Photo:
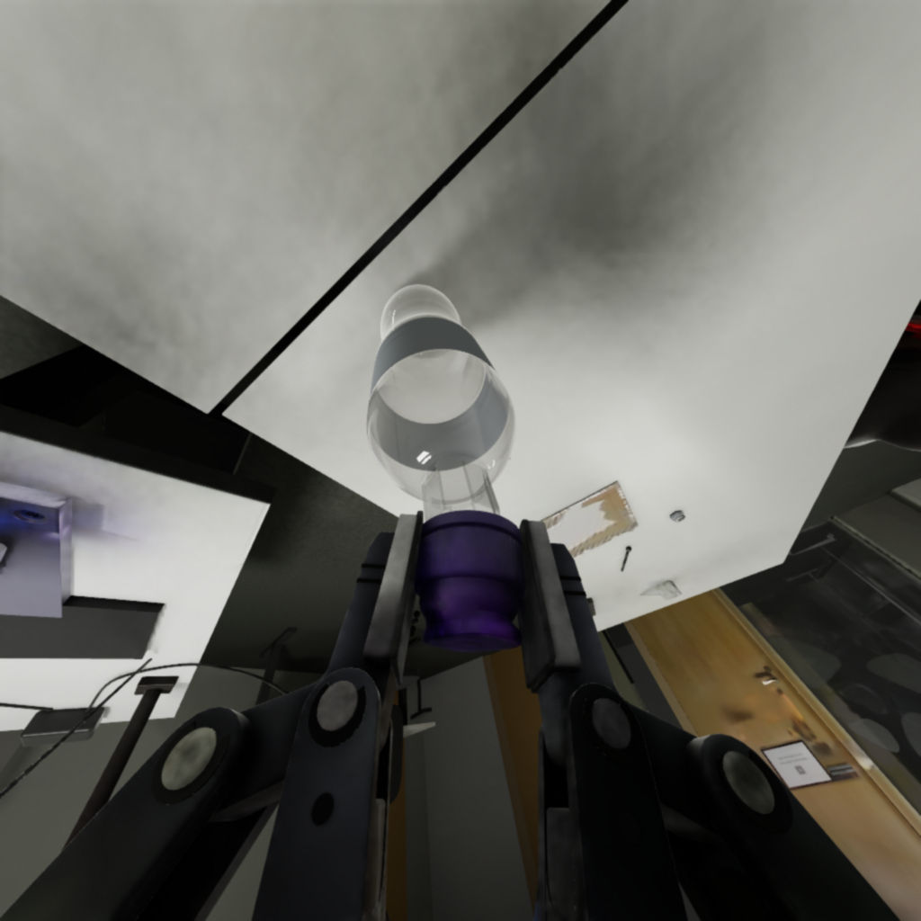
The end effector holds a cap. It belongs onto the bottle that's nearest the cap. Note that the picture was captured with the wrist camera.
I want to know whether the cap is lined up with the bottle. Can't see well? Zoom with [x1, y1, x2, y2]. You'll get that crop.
[320, 390, 590, 660]
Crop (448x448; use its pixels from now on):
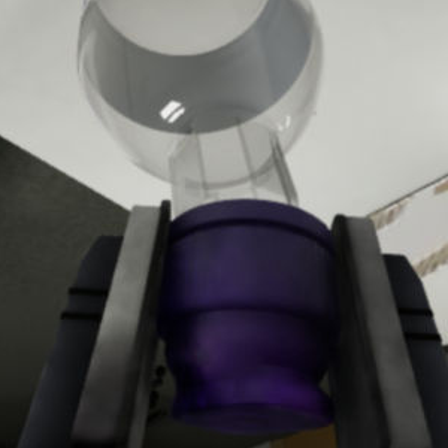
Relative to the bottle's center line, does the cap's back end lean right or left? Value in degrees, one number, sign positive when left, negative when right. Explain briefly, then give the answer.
Leading end at [248, 243]
20 mm back along its center line: [246, 359]
If it were straight, that would be at [273, 353]
The difference has a component of 27.8 px left
At about 6.31 px/mm, that's 27.8 / 6.31 = 4.4 mm
Its back end leans asin(4.4 / 20) = 13° that way, so its leading end points right
Answer: 13
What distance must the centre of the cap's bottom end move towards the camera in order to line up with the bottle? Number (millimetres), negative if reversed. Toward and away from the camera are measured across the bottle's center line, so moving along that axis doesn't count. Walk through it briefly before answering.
Leading end at [248, 243], bottle at [241, 225]
Gap along the axis ≈ 6.7 mm
Pushed straight on, it lands at [242, 214]
Its miss has a component of 10.2 px towards the camera
Scale that way ≈ 2.87 px/mm
Offset = 10.2 / 2.87 = 3.6 mm
Answer: -3.6
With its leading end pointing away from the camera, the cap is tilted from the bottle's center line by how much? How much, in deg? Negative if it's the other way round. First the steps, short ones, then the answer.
If it were straight, the cap would be seen about 58° from end-on
It's seen about 63° from end-on
Its back end leans 63 - 58 = 5° away from the camera, so its leading end points towards the camera
Answer: -5
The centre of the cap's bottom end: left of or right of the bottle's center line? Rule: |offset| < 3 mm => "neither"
neither
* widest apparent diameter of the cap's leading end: 168 px
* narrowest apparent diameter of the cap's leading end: 82 px
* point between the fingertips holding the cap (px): [248, 239]
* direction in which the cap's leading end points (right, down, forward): [0.04, -0.73, 0.68]
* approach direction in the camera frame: [-0.17, -0.65, 0.74]
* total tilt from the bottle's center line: 13 degrees
